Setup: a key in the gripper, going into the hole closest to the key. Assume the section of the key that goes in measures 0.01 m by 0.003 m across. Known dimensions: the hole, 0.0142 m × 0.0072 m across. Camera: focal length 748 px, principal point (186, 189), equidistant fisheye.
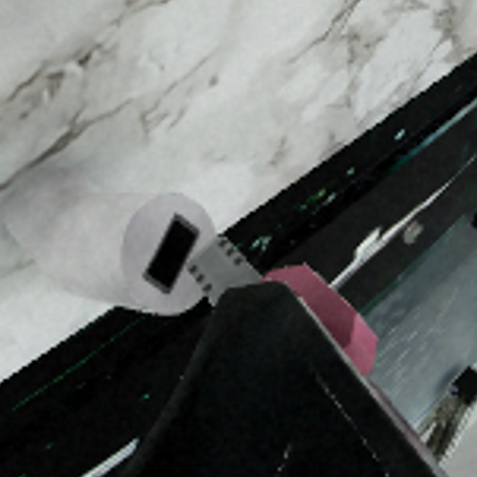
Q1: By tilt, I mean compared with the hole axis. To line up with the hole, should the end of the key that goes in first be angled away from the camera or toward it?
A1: toward
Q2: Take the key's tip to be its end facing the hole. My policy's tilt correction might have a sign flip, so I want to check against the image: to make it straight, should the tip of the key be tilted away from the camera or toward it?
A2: The tip should be tilted toward the camera.
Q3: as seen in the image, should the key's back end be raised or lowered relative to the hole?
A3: it should be raised.
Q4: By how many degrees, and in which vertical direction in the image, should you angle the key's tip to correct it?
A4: 23° down
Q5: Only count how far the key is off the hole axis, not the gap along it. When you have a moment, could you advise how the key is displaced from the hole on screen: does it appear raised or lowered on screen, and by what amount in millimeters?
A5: Raised, 1.4 mm
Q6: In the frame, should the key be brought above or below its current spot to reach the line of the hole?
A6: Below
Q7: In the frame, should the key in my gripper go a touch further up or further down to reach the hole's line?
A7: down
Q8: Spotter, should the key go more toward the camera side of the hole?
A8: No
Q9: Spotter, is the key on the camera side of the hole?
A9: Yes
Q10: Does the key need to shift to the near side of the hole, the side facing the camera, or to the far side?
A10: far
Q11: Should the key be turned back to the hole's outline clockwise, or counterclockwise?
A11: counterclockwise
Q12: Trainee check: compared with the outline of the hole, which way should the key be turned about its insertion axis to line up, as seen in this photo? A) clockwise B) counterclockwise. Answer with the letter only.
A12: B
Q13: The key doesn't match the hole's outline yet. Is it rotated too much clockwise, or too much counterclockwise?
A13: It's rotated too much clockwise.
